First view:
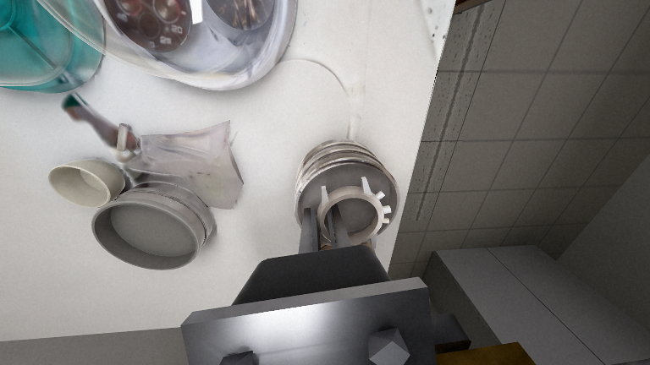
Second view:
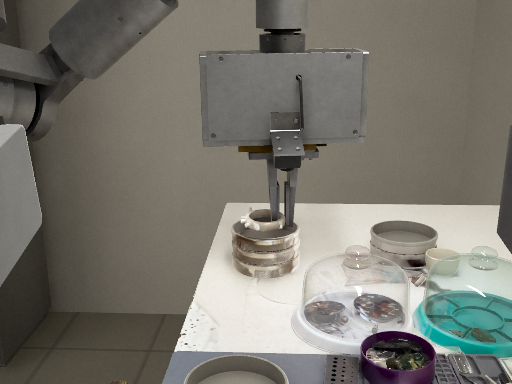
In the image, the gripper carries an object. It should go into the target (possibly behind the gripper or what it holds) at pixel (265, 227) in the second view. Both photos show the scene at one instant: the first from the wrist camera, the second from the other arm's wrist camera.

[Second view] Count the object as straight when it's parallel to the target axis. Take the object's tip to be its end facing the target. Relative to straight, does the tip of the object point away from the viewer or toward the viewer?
away
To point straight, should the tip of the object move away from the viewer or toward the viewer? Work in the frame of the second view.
toward
